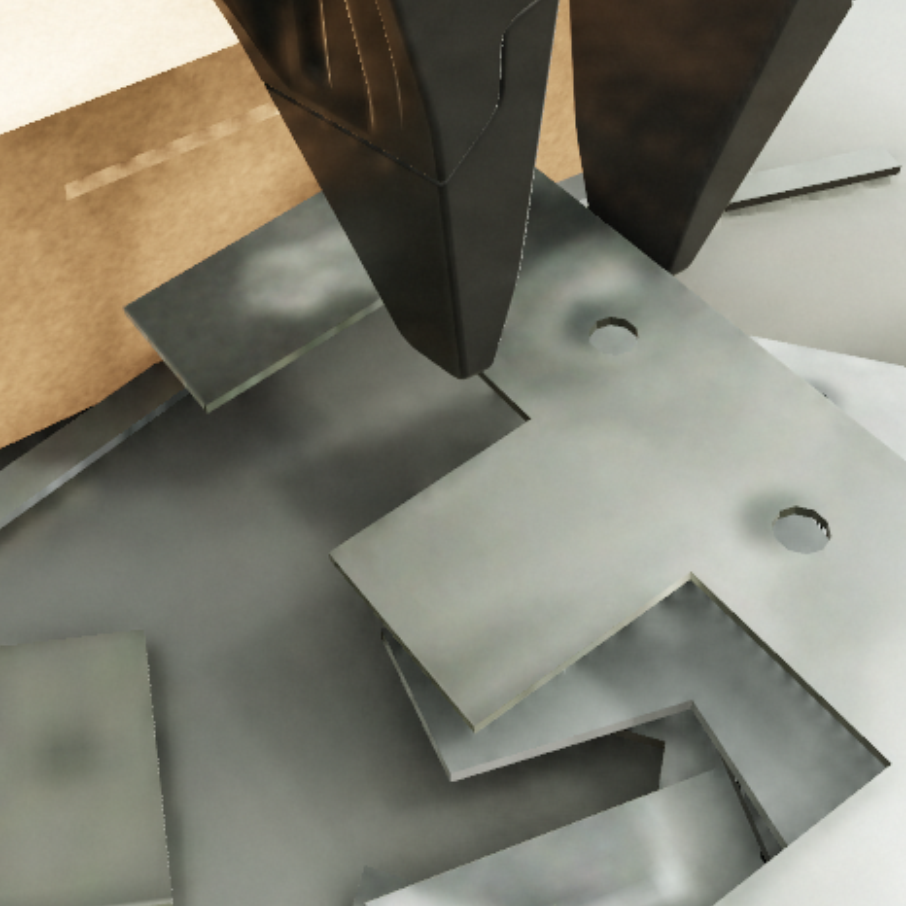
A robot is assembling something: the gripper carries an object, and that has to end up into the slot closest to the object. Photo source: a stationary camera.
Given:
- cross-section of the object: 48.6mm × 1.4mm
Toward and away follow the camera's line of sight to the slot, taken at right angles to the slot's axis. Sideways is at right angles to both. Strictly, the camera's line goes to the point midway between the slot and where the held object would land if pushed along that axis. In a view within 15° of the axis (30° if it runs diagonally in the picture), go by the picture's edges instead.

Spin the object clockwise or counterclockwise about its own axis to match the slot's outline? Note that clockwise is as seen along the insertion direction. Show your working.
Across its leading end, its midline runs from [124, 311] to [462, 112]
Matched to the slot, that would run from [119, 287] to [461, 136]
So it's rolled about 9° counterclockwise
Final answer: clockwise

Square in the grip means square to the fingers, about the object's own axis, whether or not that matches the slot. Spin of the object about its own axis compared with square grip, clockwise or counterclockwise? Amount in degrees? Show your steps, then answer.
Across its leading end, its midline runs from [124, 311] to [462, 112]
Square in the fingers, that would run from [119, 286] to [461, 137]
So it's rolled about 9° counterclockwise
Final answer: 9 deg counterclockwise

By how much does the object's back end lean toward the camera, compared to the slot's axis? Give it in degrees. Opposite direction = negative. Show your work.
Leading end at [298, 208]
50 mm back along its center line: [593, 492]
If it were straight, that would be at [593, 481]
The difference has a component of 8.2 px away from the camera
At about 4.78 px/mm, that's 8.2 / 4.78 = 1.7 mm
Its back end leans asin(1.7 / 50) = 2° that way, so its leading end points toward the camera
Final answer: -2

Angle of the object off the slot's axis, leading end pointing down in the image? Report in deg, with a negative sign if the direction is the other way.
-1

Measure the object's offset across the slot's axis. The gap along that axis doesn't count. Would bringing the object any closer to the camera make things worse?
No

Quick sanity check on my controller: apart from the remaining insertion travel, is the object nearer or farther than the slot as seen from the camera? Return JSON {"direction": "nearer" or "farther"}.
{"direction": "farther"}

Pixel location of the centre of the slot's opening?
[247, 119]

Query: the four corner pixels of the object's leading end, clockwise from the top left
[122, 307], [461, 108], [462, 116], [125, 314]

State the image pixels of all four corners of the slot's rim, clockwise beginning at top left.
[65, 184], [412, 44], [411, 59], [67, 200]

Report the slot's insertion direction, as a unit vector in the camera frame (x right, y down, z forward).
[-0.50, -0.51, 0.70]

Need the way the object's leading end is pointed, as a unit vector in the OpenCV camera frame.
[-0.51, -0.54, 0.67]

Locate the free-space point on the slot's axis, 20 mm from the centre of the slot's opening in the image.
[344, 205]

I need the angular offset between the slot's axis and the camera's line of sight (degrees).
47

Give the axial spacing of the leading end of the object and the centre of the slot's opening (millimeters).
11.6

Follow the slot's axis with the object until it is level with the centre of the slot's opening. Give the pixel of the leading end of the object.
[245, 159]

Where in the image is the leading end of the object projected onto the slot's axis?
[301, 167]

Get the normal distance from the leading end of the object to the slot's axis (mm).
5.9
